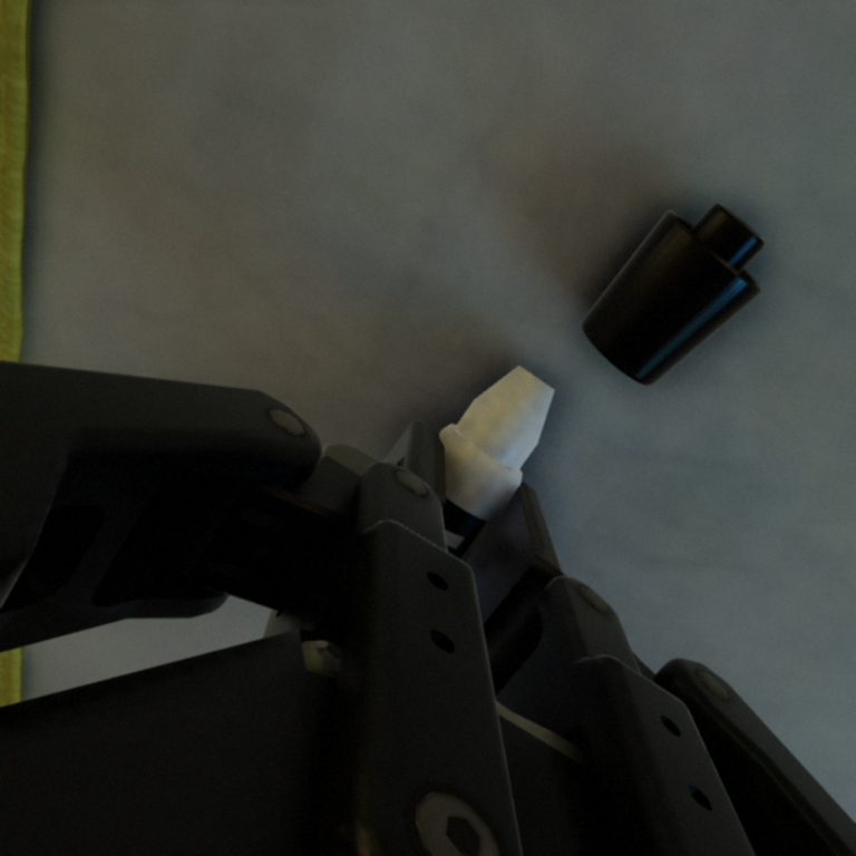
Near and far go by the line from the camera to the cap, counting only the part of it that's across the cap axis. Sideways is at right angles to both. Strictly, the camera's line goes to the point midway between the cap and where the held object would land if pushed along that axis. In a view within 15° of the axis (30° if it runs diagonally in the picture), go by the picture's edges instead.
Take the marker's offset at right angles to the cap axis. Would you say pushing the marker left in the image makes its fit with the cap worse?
Yes

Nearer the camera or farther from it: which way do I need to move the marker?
Nearer the camera.

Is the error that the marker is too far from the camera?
Yes

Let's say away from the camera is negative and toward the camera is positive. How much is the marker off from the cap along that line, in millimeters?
-2 mm

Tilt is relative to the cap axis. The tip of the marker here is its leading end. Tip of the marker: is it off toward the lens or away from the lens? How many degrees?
Away from the lens, 18.7°

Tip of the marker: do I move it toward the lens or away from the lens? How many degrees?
Toward the lens, 18.7°

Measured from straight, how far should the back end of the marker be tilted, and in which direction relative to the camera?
18.7°, away from the camera

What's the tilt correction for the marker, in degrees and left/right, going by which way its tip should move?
7.4° right

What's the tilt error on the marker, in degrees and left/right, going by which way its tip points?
7.4° left
